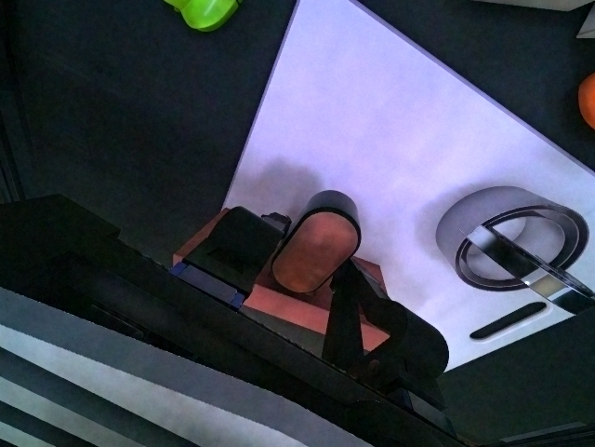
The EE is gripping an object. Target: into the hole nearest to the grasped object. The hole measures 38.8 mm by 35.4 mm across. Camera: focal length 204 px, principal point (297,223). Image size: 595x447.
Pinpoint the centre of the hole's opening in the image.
(295,271)
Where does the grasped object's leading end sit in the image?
(289,272)
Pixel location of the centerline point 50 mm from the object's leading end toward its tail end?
(328,225)
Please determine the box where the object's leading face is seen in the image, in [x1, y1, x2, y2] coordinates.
[274, 254, 302, 294]
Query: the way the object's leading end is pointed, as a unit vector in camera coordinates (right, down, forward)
[-0.51, 0.71, 0.48]
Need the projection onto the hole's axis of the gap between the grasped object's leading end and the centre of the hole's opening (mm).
7 mm
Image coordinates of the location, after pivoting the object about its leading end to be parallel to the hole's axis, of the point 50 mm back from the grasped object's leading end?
(313,218)
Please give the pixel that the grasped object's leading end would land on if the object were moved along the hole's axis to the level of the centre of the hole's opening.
(287,278)
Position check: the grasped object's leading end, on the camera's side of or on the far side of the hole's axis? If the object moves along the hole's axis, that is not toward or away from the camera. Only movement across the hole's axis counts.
camera's side
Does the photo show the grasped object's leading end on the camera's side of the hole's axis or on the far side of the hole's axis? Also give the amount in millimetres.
camera's side, 11 mm
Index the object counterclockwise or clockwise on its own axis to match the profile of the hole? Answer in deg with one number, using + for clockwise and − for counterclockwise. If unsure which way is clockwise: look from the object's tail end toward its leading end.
-3
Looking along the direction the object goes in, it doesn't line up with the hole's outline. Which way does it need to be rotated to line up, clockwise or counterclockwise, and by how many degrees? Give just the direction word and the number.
counterclockwise 3
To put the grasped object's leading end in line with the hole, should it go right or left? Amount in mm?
right, 4 mm
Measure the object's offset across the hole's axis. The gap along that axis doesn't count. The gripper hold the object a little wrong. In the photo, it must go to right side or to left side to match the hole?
Right side
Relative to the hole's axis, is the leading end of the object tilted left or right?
left
